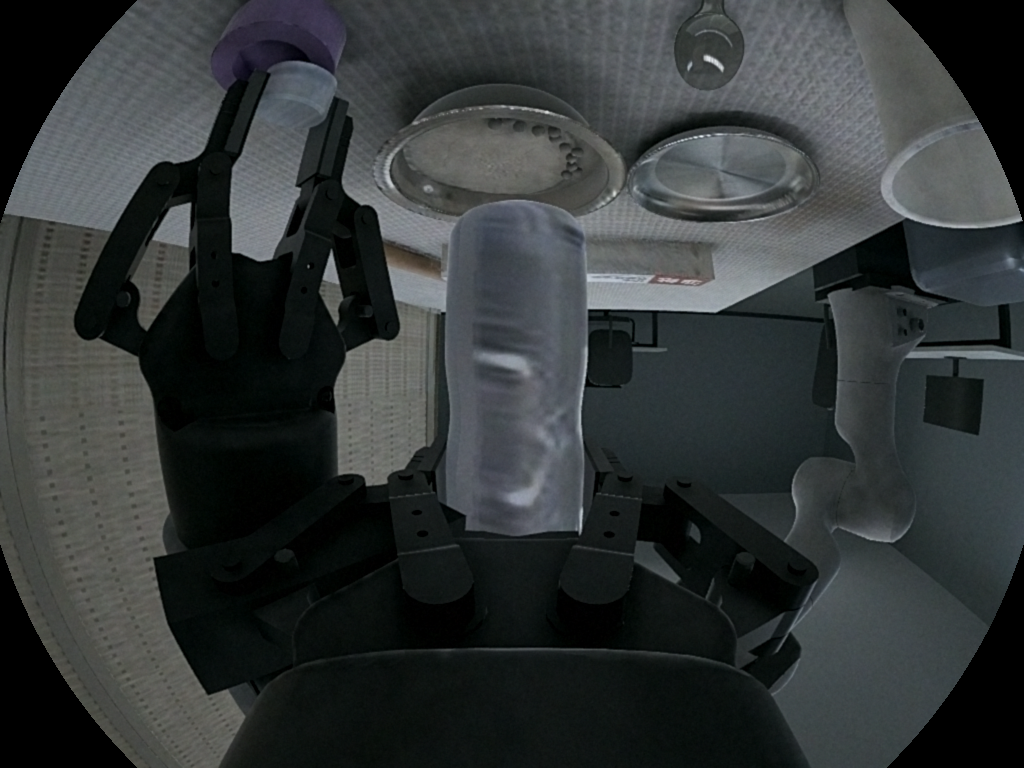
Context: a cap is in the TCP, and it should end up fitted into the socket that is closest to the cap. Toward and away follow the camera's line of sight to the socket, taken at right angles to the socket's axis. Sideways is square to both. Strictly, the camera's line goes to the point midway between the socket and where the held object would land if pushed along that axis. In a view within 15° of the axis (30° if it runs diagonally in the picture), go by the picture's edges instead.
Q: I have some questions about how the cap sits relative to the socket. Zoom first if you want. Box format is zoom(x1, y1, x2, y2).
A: zoom(200, 0, 460, 260)
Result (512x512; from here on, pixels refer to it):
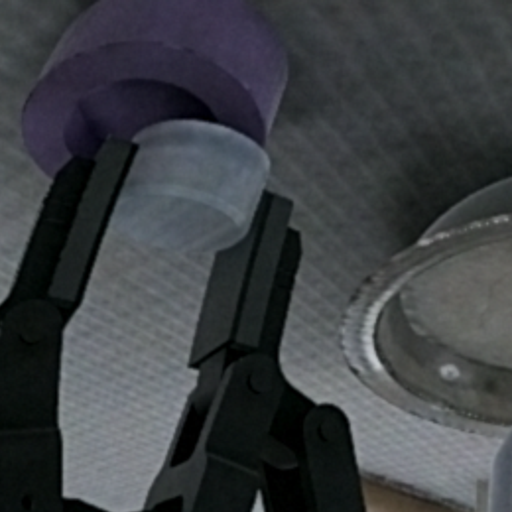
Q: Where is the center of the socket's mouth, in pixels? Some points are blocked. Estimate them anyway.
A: x=140, y=135
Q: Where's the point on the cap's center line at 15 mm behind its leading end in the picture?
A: x=176, y=218
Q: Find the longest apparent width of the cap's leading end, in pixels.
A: 141 px
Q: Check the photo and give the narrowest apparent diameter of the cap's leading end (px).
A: 67 px
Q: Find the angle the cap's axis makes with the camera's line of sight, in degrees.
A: 62.4°
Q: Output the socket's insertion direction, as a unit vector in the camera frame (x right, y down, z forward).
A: [0.01, -1.00, -0.07]
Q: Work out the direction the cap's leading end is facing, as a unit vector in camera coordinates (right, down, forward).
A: [0.19, -0.96, -0.20]
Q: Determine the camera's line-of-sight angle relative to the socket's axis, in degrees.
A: 48.8°
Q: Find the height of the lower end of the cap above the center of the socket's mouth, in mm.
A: 3.4 mm
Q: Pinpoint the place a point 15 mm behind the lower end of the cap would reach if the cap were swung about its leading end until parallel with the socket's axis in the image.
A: x=182, y=211
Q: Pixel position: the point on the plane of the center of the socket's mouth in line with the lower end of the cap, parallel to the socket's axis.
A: x=204, y=146
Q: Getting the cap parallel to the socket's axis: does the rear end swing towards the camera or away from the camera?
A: towards
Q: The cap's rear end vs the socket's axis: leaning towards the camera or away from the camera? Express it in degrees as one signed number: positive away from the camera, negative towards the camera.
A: 12.9
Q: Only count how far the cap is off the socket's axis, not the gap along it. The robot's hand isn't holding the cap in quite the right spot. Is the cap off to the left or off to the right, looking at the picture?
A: It's off to the right.
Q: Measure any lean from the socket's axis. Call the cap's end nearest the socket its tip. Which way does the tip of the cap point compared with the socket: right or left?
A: Right
